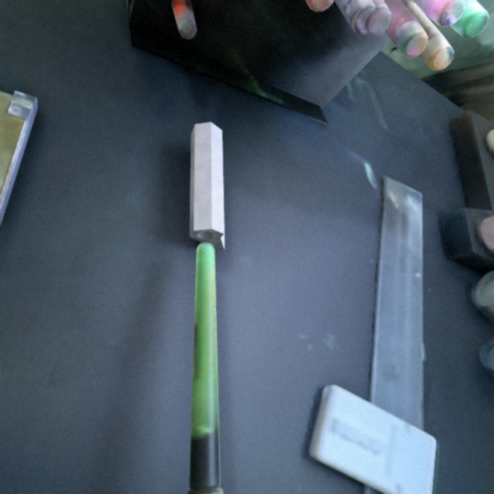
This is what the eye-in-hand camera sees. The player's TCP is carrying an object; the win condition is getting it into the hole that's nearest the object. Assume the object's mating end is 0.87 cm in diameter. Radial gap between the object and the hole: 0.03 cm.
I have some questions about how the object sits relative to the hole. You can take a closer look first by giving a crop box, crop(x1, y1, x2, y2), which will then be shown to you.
crop(150, 200, 260, 310)
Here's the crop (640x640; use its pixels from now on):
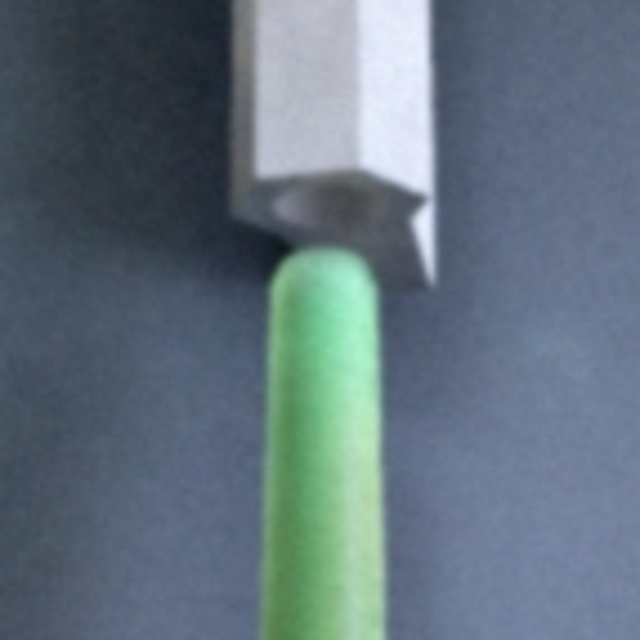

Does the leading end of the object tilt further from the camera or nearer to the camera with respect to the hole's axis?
further

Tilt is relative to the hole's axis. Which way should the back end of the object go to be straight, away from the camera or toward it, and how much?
Away from the camera, 10 degrees.

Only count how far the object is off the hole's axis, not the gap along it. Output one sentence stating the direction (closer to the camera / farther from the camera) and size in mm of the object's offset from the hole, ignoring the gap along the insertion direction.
The object is 3.2 mm closer to the camera.

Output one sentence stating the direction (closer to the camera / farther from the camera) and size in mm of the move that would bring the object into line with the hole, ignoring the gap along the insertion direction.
Move it 3.2 mm farther from the camera.
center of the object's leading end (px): (324, 264)
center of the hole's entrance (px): (331, 207)
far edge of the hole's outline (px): (331, 229)
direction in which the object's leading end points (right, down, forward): [-0.06, -0.86, 0.51]
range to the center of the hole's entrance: 16.5 cm
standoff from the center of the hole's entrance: 6.1 mm
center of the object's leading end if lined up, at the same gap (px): (331, 278)
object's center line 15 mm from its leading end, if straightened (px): (324, 450)
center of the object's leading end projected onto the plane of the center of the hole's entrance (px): (324, 191)
